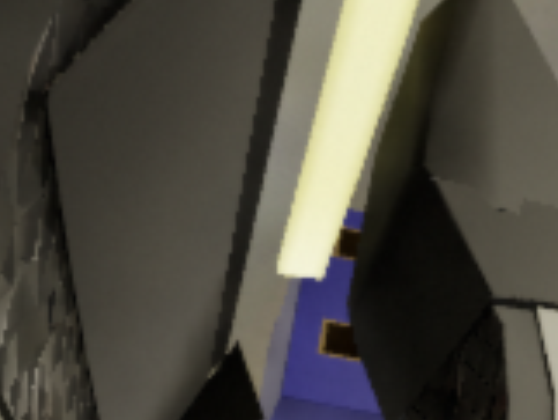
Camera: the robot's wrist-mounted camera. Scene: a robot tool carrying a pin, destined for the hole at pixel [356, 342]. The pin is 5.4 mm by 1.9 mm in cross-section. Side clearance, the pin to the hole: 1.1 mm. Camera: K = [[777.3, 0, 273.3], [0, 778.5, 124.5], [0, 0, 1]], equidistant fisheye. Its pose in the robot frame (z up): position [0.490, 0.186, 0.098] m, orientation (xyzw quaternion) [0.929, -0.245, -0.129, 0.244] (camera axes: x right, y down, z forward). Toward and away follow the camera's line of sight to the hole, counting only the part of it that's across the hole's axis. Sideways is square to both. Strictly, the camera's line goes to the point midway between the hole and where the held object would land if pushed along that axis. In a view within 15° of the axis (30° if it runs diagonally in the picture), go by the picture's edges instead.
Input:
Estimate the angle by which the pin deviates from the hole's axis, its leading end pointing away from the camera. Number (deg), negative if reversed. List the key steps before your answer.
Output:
If it were straight, the pin would be seen about 30° from end-on
It's seen about 32° from end-on
Its rear end leans 32 - 30 = 2° away from the camera, so its leading end points toward the camera
Answer: -2
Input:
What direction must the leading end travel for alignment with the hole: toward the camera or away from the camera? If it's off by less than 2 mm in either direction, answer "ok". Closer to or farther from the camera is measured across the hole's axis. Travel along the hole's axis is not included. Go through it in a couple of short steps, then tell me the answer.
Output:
Leading end at (300, 269), hole at (356, 342)
Gap along the axis ≈ 2.5 mm
Pushed straight in, it lands at (297, 279)
Its miss has a component of 36.2 px away from the camera
Scale that way ≈ 7.2 px/mm
Offset = 36.2 / 7.2 = 5.0 mm
Answer: Toward
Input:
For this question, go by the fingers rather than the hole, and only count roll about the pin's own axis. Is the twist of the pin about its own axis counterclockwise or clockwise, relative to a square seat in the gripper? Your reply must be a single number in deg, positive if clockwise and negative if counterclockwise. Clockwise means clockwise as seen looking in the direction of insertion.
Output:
-5
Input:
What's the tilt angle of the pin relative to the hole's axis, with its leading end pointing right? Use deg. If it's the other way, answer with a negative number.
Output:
1
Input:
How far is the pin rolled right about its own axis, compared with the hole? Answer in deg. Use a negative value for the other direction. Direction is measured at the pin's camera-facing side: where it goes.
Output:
6
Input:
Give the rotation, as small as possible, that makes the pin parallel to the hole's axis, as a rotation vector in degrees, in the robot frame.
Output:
[1, -1, 0]
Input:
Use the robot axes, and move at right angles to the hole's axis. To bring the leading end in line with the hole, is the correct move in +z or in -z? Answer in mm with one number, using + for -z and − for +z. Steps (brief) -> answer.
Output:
Move right ≈ 9.7 mm, along [0.69, -0.70, 0.21]
Move away from the camera ≈ -5.0 mm, along [0.36, 0.08, -0.93]
z: 9.7 × 0.21 + -5.0 × -0.93 = 6.7 mm
Answer: -6.7
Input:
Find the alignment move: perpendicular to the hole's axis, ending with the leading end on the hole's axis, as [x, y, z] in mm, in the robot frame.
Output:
[4.8, -7.1, 6.7]
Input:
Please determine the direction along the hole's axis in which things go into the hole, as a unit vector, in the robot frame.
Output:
[-0.63, -0.71, -0.30]
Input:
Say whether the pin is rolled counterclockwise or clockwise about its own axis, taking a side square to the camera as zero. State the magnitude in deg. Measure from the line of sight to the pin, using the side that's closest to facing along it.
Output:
Counterclockwise, 12°
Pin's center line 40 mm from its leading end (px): (375, 20)
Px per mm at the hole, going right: 8.3
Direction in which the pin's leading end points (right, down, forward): [-0.13, 0.65, 0.75]
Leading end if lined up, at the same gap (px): (360, 334)
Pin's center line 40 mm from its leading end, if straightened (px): (375, 28)
